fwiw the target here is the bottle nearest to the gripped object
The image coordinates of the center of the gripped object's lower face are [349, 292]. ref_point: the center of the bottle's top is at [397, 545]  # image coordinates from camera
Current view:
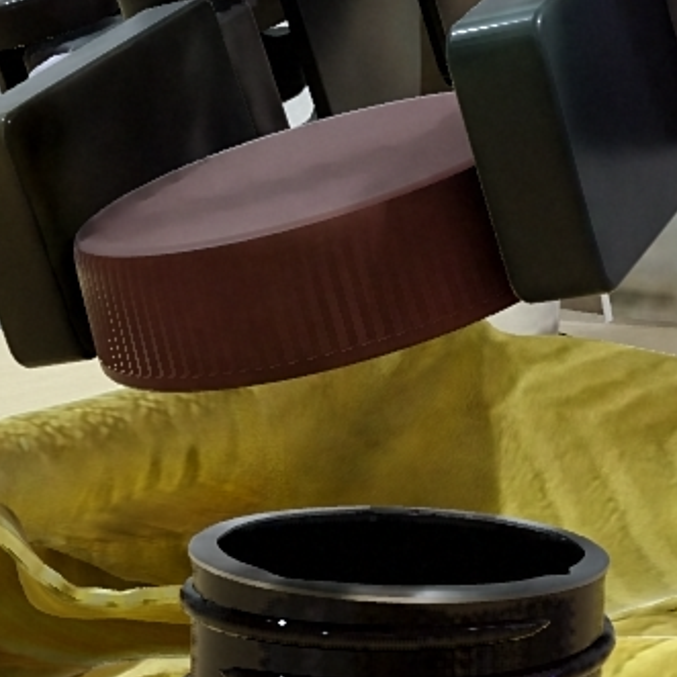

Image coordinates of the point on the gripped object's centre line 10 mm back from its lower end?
[315, 175]
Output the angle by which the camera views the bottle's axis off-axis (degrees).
78
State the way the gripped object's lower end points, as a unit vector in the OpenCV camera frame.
[0.28, 0.93, 0.23]
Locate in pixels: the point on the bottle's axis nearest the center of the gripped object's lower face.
[404, 288]
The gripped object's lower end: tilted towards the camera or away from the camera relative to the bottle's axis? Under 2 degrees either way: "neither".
away
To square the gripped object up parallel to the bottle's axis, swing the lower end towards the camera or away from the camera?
towards
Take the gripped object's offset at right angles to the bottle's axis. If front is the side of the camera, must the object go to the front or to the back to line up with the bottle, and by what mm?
To the back, 4.7 mm.
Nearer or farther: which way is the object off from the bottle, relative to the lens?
Nearer
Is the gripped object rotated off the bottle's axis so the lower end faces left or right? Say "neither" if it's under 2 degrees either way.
right
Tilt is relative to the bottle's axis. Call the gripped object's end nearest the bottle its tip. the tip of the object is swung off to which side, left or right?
right
